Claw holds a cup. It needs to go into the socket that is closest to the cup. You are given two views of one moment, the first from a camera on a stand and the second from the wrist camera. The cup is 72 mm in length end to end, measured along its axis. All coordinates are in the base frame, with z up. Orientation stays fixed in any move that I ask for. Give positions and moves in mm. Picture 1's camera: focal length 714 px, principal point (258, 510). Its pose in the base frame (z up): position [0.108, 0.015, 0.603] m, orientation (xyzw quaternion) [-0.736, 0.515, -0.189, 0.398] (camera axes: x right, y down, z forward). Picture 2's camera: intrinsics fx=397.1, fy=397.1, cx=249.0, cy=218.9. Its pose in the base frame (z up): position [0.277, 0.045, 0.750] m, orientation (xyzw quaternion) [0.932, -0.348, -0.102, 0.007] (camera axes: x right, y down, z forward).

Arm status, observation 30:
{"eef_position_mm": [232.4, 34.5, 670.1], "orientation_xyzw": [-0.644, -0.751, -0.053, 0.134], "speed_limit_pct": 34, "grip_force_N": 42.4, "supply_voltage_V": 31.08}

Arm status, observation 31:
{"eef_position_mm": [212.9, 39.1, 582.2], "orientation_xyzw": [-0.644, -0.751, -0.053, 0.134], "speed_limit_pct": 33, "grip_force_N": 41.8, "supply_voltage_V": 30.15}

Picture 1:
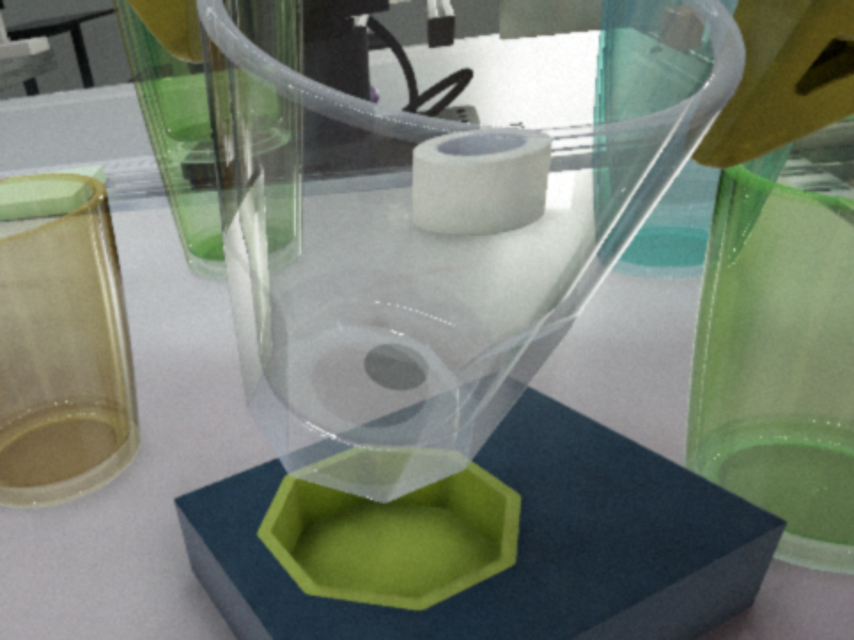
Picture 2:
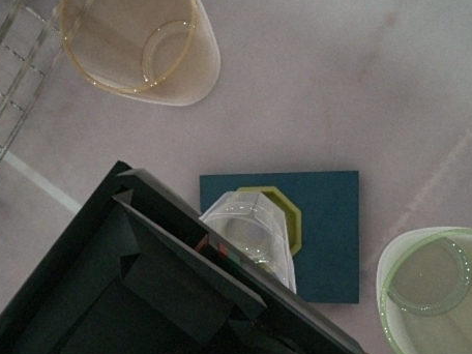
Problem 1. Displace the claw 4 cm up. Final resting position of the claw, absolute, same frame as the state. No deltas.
[212.9, 39.1, 622.2]
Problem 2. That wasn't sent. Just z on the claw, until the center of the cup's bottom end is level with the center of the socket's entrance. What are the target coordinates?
[212.9, 39.1, 556.1]
